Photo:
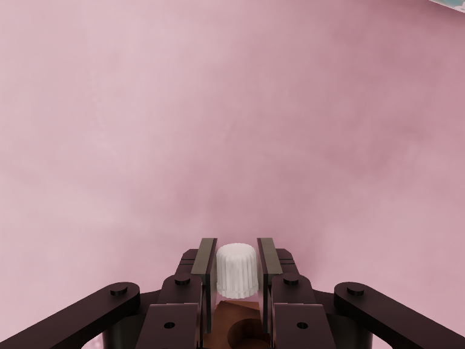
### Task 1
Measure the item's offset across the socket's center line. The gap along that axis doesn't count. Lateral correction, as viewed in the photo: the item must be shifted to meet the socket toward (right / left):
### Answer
Right

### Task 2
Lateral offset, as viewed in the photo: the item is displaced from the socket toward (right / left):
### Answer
Left

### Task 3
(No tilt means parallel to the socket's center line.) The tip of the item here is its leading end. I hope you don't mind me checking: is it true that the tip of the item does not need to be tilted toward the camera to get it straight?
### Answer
Yes

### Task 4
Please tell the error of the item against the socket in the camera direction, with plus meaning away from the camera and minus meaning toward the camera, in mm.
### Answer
+16.8 mm

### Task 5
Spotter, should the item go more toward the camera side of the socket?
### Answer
Yes

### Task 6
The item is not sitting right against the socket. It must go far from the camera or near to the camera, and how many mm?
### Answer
Near to the camera, by 16.8 mm.
